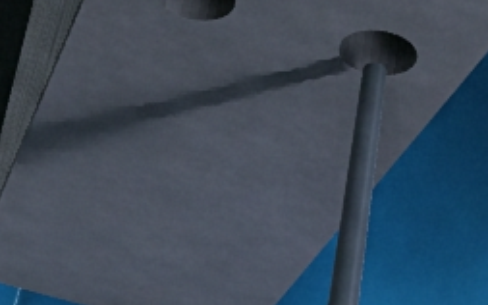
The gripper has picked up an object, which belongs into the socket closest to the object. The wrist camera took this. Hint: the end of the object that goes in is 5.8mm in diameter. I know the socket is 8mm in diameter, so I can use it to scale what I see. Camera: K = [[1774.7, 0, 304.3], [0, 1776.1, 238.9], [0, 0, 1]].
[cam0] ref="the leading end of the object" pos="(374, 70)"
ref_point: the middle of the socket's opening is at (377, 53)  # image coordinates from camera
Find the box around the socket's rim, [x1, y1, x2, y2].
[338, 30, 417, 75]
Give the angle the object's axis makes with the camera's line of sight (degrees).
52
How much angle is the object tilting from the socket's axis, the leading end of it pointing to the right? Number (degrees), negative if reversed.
0
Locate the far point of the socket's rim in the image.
(374, 74)
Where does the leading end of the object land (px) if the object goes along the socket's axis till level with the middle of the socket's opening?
(376, 54)
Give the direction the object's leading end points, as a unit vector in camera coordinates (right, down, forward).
[0.13, -0.83, 0.54]
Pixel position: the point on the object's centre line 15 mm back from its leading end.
(358, 193)
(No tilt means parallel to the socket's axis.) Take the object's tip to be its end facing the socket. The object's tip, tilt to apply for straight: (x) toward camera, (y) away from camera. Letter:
x
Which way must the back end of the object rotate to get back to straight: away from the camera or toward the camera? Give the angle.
Away from the camera, 5°
